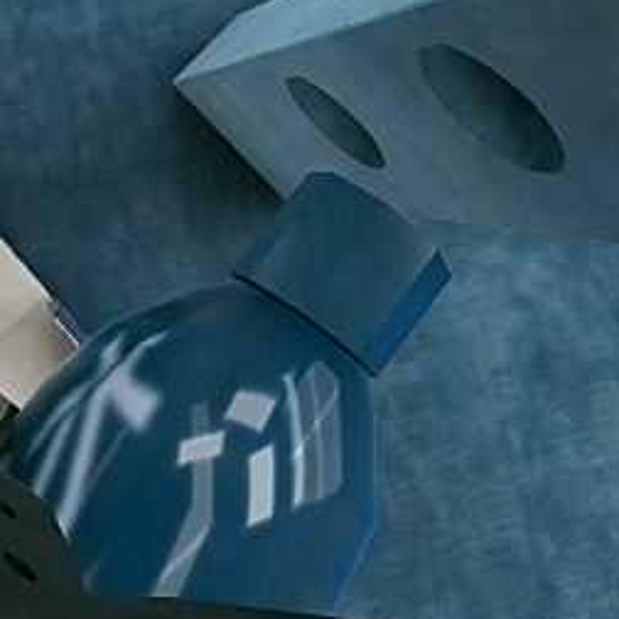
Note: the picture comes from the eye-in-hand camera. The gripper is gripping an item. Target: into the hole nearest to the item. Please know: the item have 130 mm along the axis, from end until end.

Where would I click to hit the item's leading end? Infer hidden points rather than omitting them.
(379, 222)

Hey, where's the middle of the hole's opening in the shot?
(488, 109)

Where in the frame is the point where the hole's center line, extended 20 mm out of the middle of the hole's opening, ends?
(380, 225)

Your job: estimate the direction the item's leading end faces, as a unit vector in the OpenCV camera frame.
[0.61, -0.77, 0.17]

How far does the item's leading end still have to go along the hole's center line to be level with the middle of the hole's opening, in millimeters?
19.0 mm

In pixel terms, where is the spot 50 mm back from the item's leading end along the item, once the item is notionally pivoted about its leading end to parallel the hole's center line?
(94, 527)

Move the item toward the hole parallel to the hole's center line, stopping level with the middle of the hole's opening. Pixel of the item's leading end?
(480, 115)

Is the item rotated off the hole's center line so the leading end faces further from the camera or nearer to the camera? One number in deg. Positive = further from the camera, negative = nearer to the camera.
0

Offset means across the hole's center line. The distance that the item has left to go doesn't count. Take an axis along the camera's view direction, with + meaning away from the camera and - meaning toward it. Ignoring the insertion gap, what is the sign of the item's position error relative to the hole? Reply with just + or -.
+

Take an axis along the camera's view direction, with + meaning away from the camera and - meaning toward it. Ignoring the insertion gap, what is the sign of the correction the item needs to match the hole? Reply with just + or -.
-

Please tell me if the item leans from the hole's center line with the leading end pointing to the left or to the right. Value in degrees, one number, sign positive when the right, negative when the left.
-6

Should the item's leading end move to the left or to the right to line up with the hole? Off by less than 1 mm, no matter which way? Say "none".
none
